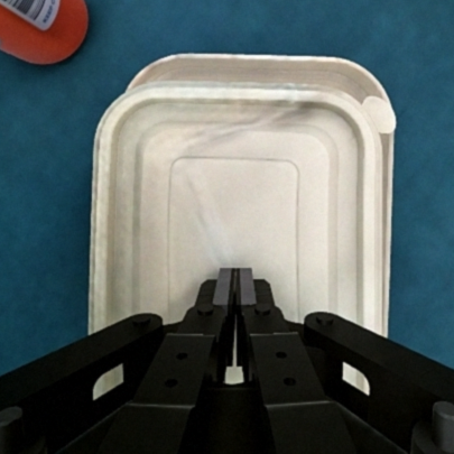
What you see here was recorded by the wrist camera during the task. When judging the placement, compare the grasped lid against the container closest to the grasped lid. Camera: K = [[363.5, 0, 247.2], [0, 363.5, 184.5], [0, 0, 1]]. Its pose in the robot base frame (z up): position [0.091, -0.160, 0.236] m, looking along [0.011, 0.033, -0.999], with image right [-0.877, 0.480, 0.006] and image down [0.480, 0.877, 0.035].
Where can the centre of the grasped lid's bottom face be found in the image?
(241,285)
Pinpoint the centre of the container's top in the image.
(253,249)
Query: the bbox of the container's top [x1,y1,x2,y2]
[114, 51, 397, 439]
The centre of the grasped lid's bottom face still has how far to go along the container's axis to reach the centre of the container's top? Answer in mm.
Can't tell exactly from nearly end-on: about 0 to 15 mm. A side view would settle it.
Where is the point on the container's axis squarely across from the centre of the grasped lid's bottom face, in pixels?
(254,254)
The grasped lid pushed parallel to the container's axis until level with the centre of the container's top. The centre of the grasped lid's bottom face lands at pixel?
(241,278)
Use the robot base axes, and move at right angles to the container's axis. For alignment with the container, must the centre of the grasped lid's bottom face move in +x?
No
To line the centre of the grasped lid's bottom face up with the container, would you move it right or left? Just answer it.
Right
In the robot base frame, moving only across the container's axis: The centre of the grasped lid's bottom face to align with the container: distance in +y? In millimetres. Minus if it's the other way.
-9.7
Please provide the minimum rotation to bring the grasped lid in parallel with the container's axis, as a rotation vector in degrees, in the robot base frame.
[-2, 3, 0]
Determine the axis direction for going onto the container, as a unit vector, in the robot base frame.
[0.00, 0.00, -1.00]
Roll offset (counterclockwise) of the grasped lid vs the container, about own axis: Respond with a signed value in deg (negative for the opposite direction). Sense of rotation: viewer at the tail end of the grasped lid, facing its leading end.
-1
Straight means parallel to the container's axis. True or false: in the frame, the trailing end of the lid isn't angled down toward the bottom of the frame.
True
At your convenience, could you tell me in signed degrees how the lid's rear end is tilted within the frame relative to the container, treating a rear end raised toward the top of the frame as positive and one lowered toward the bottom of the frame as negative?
+3°
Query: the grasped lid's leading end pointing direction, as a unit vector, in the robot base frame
[0.05, 0.04, -1.00]
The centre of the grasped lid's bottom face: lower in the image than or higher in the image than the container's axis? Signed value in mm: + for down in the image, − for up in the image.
14.3
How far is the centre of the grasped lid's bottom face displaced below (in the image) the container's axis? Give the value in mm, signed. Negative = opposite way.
14.3
